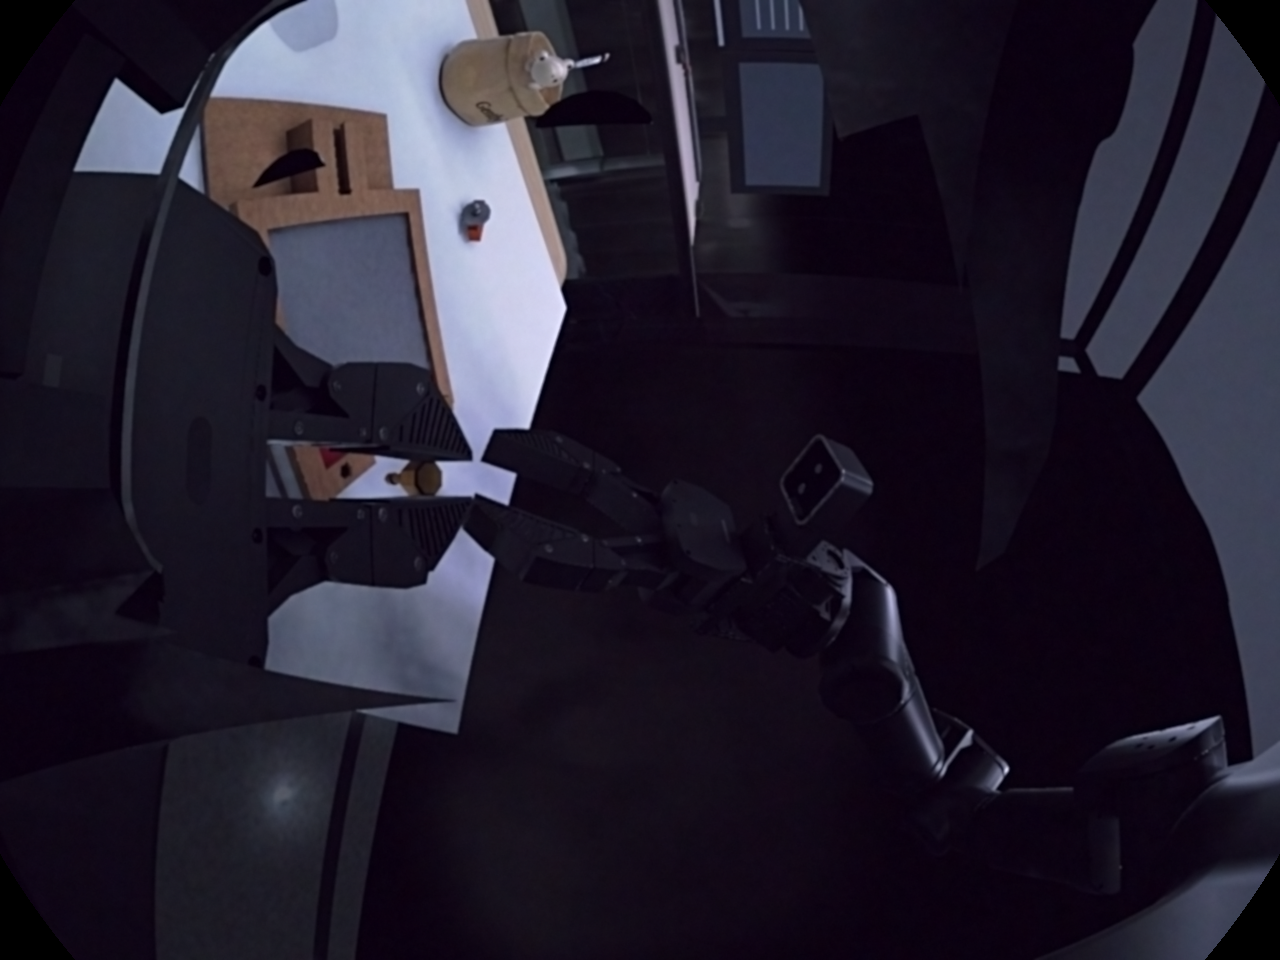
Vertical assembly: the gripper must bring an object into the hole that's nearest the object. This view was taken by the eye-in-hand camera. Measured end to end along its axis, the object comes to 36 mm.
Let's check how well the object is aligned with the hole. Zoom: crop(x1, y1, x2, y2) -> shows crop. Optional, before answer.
crop(320, 410, 490, 580)
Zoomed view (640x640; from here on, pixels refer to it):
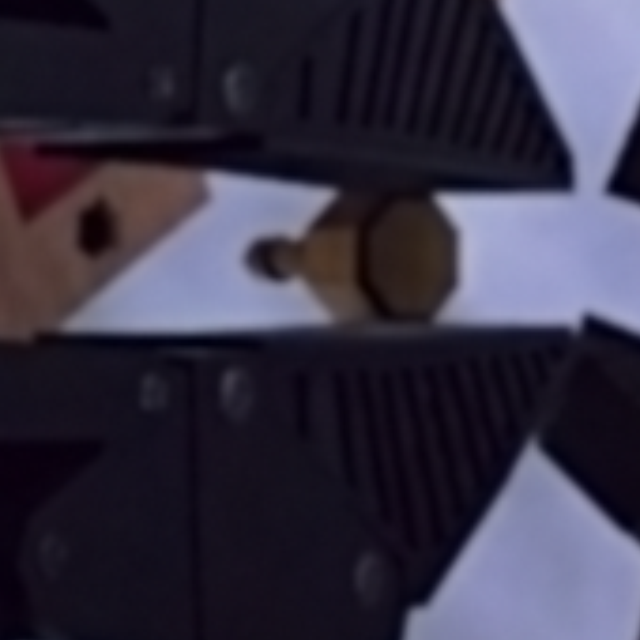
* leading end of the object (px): (249, 259)
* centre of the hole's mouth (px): (99, 232)
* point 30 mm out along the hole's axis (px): (263, 236)
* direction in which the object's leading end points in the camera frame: [-0.86, 0.00, 0.50]
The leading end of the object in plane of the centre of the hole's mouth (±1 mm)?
no
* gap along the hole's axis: 30 mm
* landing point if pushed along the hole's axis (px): (85, 254)
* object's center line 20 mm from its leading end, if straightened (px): (373, 263)
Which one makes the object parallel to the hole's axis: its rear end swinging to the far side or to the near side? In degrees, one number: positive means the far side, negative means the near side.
19
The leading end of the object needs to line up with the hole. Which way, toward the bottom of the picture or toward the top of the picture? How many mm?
up, 3 mm
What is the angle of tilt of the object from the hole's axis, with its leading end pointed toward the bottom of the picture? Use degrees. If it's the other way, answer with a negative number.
1
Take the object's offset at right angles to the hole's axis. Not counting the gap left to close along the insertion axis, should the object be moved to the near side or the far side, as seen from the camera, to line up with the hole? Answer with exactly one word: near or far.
far
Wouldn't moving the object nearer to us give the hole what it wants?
No
